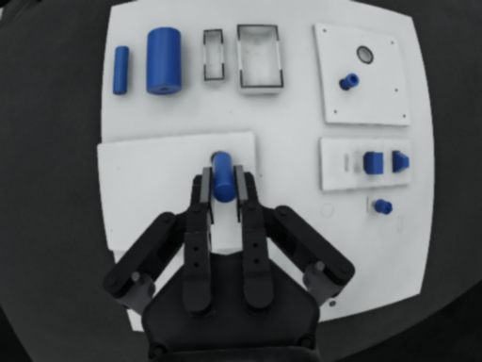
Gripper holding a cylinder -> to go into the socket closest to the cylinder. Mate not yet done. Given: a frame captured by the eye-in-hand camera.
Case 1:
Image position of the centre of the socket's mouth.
(219, 160)
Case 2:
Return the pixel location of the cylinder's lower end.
(222, 160)
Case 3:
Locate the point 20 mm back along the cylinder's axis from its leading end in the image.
(223, 171)
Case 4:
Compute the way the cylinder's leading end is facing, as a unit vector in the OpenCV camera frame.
[-0.09, -0.52, 0.85]
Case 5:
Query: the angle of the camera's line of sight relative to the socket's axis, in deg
2
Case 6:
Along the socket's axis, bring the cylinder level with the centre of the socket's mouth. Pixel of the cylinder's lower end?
(222, 160)
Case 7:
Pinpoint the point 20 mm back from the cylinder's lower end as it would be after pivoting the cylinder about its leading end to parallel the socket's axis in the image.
(222, 160)
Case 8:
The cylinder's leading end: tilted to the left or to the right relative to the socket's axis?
left
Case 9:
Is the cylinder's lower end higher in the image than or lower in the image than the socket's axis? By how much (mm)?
0.3 mm lower
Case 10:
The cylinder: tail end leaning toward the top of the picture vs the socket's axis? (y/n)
no
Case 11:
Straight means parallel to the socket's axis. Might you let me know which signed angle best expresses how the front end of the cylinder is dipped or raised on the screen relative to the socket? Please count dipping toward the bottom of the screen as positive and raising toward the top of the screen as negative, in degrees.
-27°
